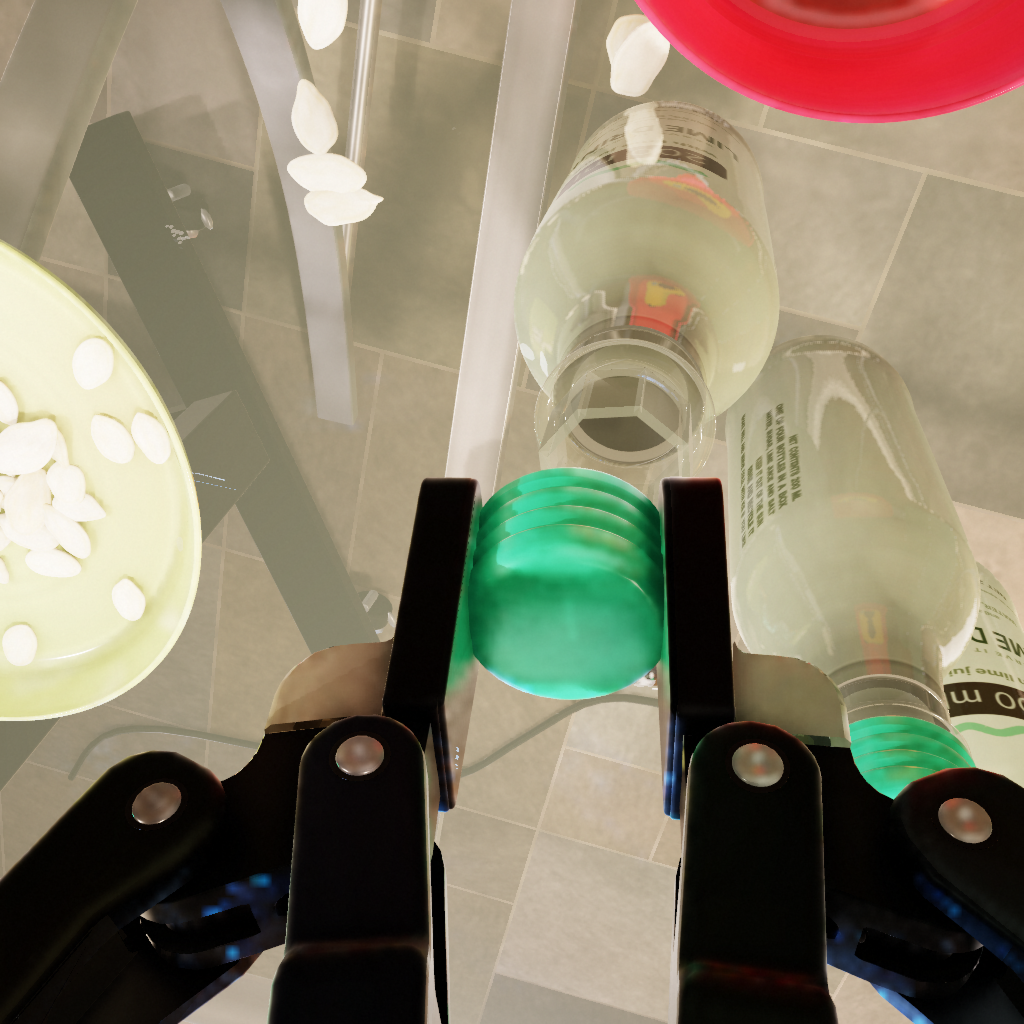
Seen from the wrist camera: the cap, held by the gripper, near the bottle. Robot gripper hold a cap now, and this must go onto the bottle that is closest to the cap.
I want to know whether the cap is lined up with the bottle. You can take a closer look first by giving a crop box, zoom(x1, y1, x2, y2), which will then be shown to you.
zoom(390, 320, 770, 700)
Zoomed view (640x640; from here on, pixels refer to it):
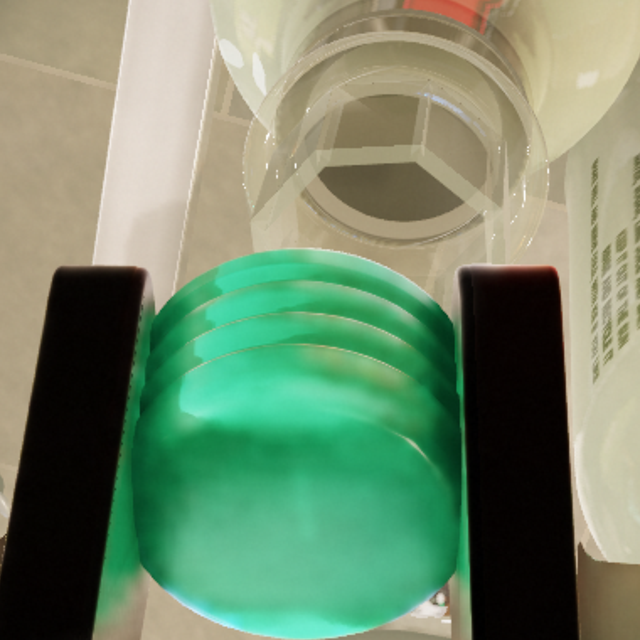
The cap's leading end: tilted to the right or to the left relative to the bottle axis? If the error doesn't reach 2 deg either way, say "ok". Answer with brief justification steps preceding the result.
Leading end at (303, 376)
10 mm back along its center line: (299, 461)
If it were straight, that would be at (287, 444)
The difference has a component of 14.4 px to the right
At about 13.58 px/mm, that's 14.4 / 13.58 = 1.1 mm
Its back end leans asin(1.1 / 10) = 6° that way, so its leading end points to the left
=> left
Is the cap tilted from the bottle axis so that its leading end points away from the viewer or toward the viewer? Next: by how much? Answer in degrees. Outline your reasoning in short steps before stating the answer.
Leading end at (303, 376)
10 mm back along its center line: (299, 461)
If it were straight, that would be at (287, 444)
The difference has a component of 15.8 px away from the viewer
At about 11.33 px/mm, that's 15.8 / 11.33 = 1.4 mm
Its back end leans asin(1.4 / 10) = 8° that way, so its leading end points toward the viewer
=> 8 deg toward
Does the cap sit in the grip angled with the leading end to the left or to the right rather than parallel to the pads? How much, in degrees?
1 deg right
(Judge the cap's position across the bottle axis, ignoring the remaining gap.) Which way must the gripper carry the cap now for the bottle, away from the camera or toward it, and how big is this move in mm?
Toward the camera, 9.7 mm.
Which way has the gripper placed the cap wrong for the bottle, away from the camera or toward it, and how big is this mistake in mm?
Away from the camera, 9.7 mm.
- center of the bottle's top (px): (378, 262)
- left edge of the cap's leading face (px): (139, 353)
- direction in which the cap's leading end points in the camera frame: [0.07, -0.61, 0.79]
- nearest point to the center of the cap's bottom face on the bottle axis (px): (376, 278)
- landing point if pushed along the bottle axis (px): (307, 359)
